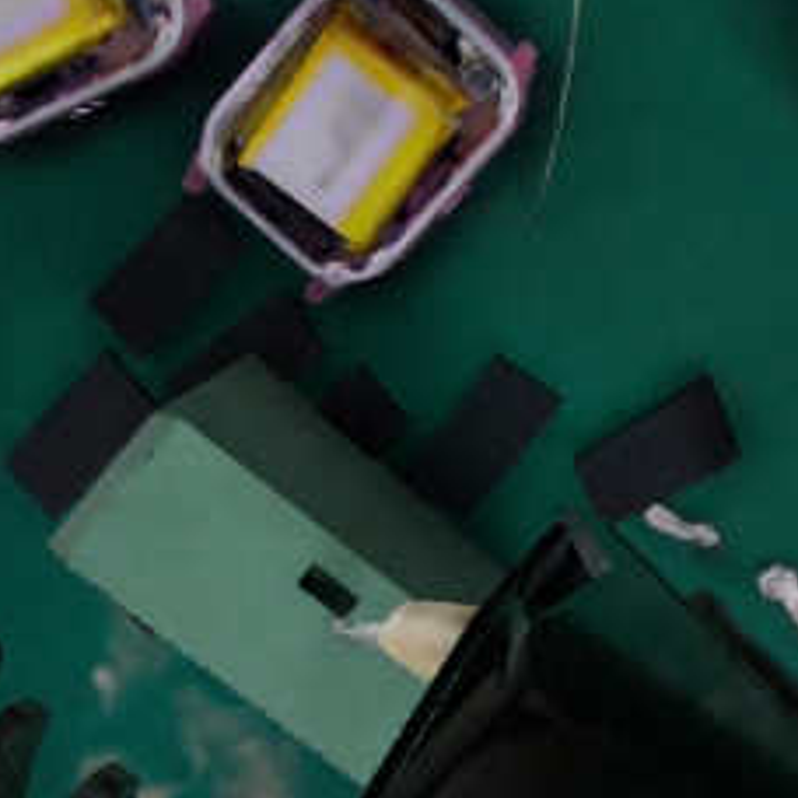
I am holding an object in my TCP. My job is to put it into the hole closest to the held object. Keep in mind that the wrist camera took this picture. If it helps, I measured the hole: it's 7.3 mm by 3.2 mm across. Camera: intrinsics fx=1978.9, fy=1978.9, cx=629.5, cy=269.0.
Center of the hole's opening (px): (328, 591)
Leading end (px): (341, 630)
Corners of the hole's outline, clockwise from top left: (313, 561), (361, 599), (344, 621), (296, 584)
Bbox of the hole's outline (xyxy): [296, 561, 361, 621]
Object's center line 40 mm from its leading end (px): (433, 647)
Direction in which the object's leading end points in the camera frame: [-0.36, 0.13, 0.92]
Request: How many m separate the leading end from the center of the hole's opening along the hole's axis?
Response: Unclear from nearly end-on: probably 0.0000 to 0.0090 m. A look from the side would help.
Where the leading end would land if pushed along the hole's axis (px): (338, 628)
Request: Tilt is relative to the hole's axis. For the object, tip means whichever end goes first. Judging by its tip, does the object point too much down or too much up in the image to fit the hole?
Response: down
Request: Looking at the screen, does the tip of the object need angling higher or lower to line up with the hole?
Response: Higher
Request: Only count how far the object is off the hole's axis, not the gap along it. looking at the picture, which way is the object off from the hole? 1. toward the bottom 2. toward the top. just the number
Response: 1
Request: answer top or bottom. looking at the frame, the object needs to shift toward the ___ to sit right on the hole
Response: top
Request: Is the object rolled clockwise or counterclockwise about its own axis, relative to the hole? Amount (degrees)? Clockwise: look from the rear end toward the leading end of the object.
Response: Counterclockwise, 2°
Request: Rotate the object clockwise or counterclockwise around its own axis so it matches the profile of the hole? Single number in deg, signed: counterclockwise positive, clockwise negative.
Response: -2
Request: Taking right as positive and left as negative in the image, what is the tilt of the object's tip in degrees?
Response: -2°
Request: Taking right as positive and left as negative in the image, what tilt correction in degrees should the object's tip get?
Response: 2°
